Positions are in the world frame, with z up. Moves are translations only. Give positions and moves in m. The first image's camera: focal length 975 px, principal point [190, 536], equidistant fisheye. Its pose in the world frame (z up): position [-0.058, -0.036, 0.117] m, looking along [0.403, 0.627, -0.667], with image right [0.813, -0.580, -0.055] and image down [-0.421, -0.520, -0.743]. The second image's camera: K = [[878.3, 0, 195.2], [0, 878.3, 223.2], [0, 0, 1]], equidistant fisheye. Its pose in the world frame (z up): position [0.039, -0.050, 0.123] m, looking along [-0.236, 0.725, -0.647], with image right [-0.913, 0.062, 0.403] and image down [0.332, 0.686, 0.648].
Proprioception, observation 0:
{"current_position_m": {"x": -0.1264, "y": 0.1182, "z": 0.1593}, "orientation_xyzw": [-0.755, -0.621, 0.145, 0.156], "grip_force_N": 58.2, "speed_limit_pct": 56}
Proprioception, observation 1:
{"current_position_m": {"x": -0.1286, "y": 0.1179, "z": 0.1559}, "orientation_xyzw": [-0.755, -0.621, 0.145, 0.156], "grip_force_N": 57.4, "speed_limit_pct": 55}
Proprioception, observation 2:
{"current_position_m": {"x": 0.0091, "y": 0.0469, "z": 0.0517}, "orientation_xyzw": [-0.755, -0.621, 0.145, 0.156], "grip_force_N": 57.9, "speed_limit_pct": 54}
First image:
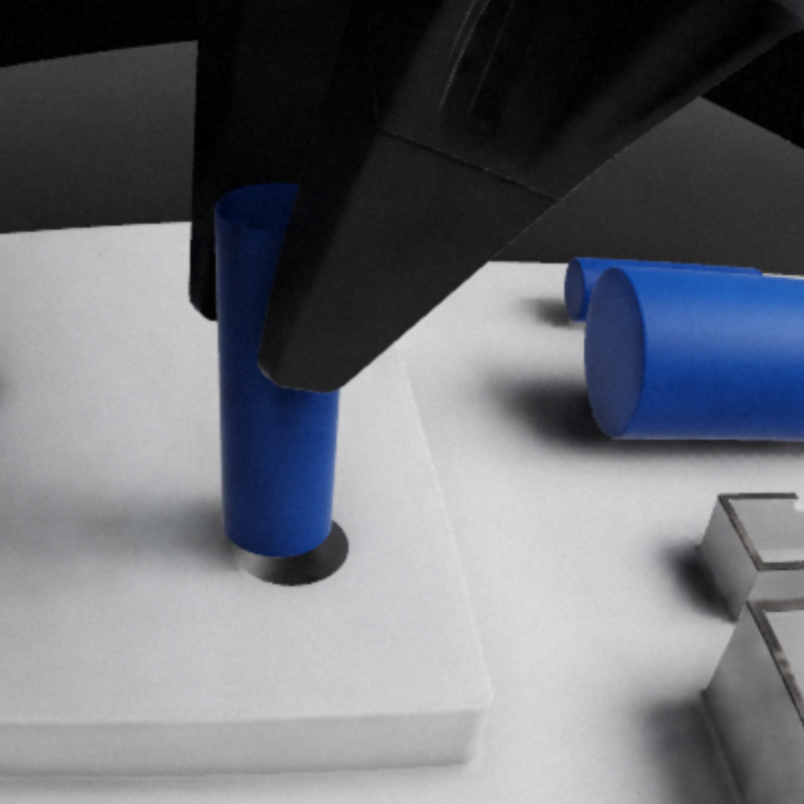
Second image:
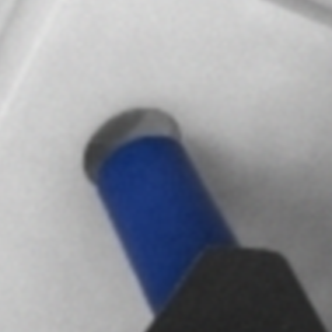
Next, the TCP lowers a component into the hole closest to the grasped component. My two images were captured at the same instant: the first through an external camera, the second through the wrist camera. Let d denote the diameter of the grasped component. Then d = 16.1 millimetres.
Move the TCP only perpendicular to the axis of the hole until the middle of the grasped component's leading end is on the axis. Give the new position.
{"x": 0.0095, "y": 0.0441, "z": 0.0517}

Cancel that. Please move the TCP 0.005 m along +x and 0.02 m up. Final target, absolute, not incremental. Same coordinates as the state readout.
{"x": 0.0141, "y": 0.0469, "z": 0.0717}

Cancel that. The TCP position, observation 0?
{"x": -0.1264, "y": 0.1182, "z": 0.1593}
